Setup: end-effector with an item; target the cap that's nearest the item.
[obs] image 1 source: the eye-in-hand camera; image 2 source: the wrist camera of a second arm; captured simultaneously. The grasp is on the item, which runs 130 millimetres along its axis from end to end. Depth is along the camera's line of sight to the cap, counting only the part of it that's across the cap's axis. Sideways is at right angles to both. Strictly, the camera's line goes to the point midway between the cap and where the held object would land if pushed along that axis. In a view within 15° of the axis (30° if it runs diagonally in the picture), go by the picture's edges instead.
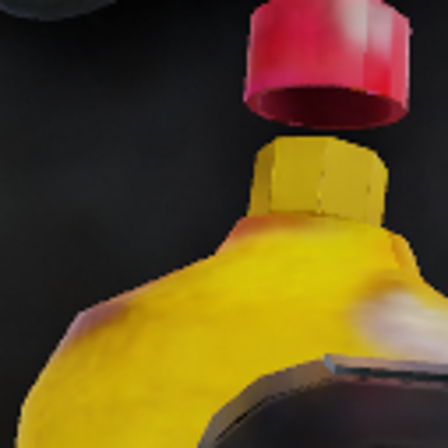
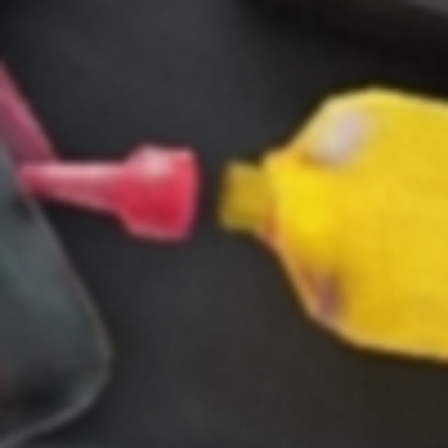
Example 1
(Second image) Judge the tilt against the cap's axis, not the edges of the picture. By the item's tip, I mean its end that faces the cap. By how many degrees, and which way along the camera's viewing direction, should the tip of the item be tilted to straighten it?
8° toward the camera
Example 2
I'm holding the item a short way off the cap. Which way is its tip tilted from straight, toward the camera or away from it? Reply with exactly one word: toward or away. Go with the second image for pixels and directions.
away
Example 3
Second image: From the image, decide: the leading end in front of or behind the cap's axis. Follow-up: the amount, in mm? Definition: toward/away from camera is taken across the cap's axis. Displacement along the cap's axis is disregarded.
in front, 5.2 mm
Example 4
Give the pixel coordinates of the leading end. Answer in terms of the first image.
(322, 161)
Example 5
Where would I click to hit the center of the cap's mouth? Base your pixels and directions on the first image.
(325, 106)
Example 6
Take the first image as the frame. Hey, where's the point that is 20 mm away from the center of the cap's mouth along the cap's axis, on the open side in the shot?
(312, 265)
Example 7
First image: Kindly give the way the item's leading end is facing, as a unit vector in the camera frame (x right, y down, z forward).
[0.08, -0.91, 0.40]
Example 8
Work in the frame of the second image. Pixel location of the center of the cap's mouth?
(183, 196)
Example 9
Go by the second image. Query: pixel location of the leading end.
(225, 194)
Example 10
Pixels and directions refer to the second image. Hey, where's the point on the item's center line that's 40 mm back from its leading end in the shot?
(392, 223)
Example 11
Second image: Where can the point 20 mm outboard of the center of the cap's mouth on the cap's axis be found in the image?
(265, 209)
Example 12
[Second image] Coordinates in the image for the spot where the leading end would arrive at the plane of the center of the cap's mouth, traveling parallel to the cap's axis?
(190, 188)
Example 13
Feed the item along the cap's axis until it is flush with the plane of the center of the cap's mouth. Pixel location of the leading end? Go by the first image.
(328, 92)
